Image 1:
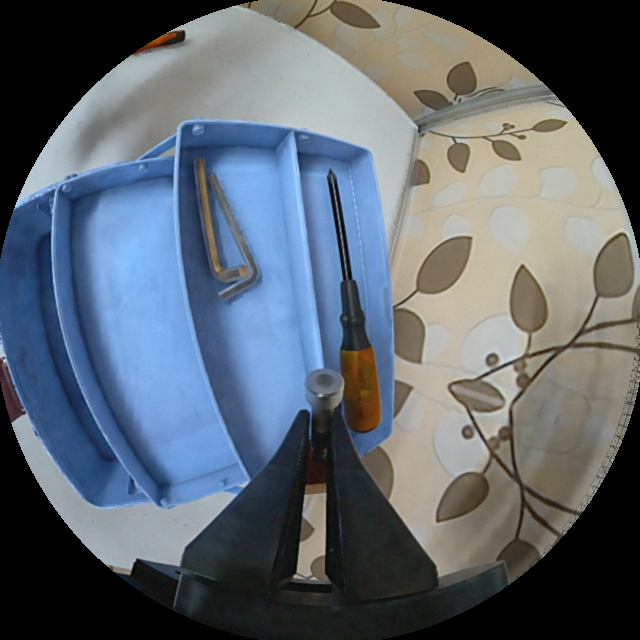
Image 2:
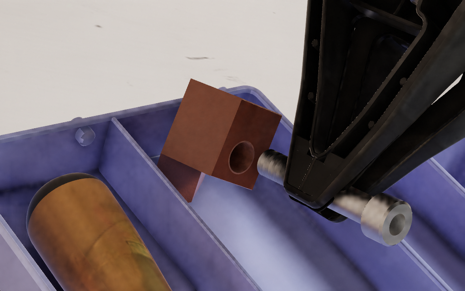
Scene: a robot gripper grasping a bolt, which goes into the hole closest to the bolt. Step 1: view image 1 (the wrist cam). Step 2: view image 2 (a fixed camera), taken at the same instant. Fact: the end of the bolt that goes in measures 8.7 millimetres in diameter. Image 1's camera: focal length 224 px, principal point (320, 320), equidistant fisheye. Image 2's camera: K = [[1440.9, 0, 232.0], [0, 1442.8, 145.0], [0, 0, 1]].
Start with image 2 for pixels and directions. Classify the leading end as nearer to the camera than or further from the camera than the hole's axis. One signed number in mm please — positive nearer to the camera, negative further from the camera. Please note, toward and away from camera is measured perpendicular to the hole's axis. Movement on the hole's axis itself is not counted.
-0.2

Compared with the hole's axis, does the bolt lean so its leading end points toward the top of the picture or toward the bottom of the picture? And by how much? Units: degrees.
up, 2°

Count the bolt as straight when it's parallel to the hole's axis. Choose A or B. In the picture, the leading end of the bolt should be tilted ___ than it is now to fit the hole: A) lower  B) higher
A

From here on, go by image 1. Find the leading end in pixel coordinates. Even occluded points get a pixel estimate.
(319, 451)

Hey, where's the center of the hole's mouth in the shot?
(318, 455)

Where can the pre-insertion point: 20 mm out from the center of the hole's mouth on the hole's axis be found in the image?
(320, 440)

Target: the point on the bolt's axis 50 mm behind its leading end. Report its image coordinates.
(323, 391)

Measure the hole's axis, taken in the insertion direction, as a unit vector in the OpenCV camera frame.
[-0.04, 0.84, 0.53]

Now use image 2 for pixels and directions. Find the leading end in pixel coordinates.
(266, 161)

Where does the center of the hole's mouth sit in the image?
(241, 157)

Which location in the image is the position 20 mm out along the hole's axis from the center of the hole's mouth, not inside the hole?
(284, 176)

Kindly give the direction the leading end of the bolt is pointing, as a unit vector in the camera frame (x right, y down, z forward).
[-0.65, -0.31, 0.69]

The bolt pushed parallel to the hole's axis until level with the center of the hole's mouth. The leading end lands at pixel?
(244, 152)

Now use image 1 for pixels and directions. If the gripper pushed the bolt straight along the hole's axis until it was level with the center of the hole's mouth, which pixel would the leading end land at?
(318, 458)
